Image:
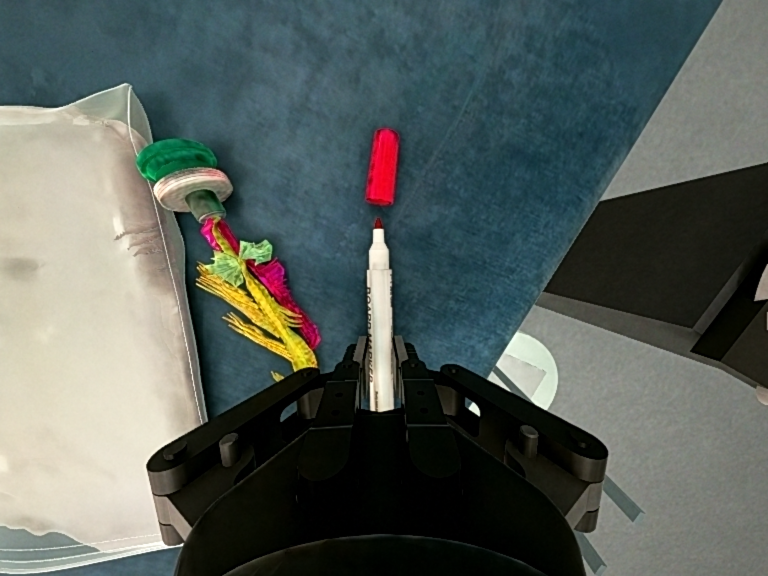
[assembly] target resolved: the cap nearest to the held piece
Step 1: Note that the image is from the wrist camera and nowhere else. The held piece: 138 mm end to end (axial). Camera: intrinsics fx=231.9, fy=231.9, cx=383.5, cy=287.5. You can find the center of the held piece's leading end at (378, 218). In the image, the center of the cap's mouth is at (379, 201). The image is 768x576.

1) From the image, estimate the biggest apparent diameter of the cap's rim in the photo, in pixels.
21 px
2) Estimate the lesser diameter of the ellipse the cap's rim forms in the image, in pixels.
4 px
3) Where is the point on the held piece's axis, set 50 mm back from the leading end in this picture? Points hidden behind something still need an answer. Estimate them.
(379, 297)
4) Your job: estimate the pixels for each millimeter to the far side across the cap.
0.3
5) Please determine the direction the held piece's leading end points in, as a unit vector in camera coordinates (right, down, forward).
[-0.02, -1.00, -0.09]
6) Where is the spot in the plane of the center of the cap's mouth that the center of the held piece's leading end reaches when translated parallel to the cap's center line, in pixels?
(380, 201)
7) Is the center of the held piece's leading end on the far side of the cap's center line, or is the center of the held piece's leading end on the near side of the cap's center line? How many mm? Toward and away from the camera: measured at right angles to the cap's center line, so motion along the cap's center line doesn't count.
Unclear from this view: somewhere between 7 mm to the near side and 6 mm to the far side. A closer look or another angle would help.
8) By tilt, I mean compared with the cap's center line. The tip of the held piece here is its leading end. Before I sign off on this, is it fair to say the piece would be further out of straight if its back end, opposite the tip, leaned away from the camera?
No
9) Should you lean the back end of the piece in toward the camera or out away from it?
away
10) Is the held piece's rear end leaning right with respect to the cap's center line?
Yes
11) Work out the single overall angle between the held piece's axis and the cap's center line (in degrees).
9 deg
